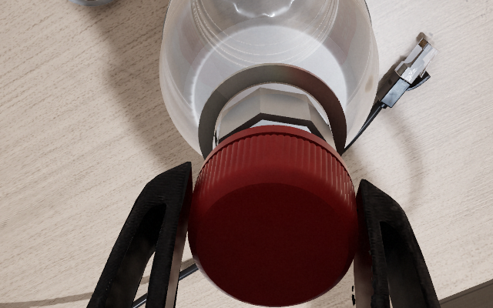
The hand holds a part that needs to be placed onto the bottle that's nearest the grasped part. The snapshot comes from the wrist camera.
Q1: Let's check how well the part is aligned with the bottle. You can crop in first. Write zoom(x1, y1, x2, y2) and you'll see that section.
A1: zoom(80, 48, 340, 308)
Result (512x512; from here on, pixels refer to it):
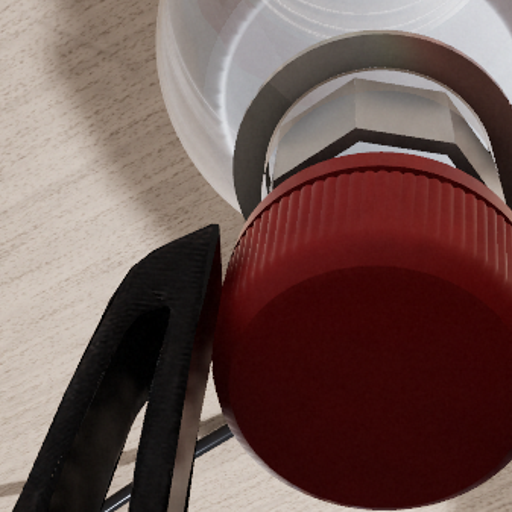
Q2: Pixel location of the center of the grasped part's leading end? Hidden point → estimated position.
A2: [382, 290]
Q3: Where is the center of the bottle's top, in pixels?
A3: [383, 241]
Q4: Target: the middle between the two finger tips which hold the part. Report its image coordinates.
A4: [383, 285]
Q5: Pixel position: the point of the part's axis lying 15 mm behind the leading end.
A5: [378, 380]
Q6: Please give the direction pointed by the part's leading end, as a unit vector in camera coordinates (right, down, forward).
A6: [0.07, -0.47, 0.88]
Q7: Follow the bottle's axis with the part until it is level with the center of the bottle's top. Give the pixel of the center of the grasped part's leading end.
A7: [381, 269]
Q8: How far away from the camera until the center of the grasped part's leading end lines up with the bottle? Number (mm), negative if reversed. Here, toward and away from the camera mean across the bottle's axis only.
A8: -3
